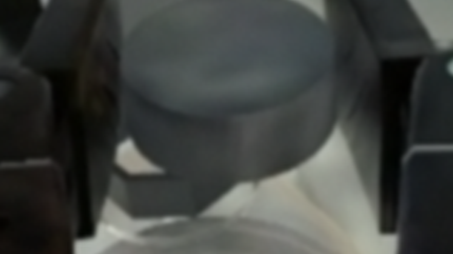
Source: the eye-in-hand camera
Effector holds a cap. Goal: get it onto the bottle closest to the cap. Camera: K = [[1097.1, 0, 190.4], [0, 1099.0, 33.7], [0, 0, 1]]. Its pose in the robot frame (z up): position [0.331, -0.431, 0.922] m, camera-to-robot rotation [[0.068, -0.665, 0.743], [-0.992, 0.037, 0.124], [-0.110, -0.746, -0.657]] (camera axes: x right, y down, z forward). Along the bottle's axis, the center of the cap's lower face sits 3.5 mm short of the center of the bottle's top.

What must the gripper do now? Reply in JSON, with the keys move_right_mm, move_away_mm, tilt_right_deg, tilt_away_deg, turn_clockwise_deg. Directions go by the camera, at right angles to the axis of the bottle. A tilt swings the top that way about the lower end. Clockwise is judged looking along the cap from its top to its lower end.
{"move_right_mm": -9.4, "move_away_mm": 3.9, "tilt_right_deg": -2, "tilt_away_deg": -6, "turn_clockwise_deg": 0}
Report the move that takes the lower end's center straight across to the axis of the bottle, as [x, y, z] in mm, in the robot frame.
[2.2, 10.0, 0.0]
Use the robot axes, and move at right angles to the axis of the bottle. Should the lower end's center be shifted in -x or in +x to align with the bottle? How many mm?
2.2 mm +x
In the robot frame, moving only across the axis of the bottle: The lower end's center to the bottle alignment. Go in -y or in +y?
+y
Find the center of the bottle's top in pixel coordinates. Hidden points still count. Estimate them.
[162, 122]
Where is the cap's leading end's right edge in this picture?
[335, 101]
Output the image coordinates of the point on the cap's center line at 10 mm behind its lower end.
[226, 53]
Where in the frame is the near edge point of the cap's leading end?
[246, 184]
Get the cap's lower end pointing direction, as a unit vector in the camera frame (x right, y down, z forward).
[0.09, 0.82, 0.57]
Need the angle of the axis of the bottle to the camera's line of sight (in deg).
44.6
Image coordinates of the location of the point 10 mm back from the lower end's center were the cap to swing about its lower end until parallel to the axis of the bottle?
[225, 58]
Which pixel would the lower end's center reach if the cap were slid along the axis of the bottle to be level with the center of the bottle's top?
[234, 132]
